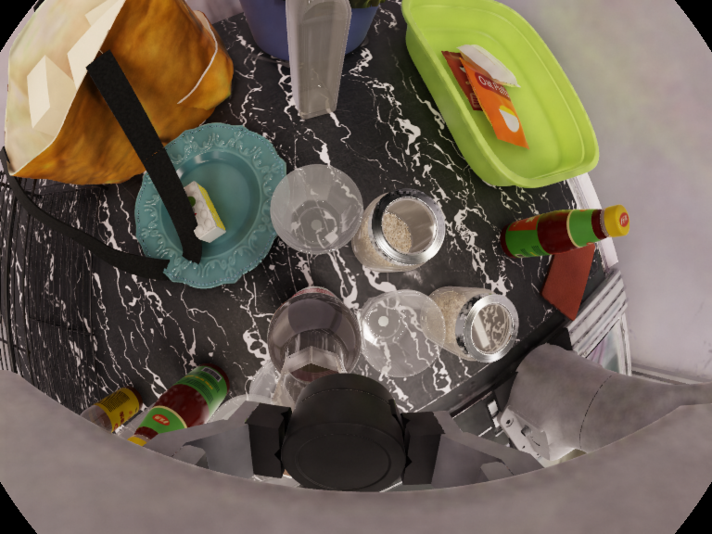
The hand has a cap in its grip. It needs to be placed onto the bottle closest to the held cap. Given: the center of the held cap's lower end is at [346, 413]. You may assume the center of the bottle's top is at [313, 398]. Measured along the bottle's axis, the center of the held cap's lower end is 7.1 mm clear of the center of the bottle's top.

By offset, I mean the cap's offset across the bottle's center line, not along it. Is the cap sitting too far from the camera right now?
Yes
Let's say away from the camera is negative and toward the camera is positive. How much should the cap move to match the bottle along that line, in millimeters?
+3.5 mm
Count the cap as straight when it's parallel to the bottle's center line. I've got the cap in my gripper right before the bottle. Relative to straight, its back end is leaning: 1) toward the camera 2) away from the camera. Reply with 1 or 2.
2
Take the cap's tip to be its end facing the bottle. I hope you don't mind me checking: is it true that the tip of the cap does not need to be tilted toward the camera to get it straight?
Yes
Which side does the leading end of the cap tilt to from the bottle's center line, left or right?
Right
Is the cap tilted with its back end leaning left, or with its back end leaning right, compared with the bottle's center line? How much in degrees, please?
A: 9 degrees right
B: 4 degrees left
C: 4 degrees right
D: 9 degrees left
D
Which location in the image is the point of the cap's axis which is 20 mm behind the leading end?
[343, 457]
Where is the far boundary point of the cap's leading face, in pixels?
[350, 446]
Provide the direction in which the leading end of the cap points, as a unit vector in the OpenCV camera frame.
[0.01, -0.19, 0.98]
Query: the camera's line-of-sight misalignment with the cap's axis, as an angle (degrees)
40 degrees
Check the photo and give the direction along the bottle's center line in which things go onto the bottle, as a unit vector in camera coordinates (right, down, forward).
[-0.14, 0.04, 0.99]
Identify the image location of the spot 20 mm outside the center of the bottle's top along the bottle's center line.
[314, 426]
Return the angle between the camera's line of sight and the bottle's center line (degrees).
24 degrees
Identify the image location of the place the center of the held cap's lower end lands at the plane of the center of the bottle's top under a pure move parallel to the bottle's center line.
[343, 404]
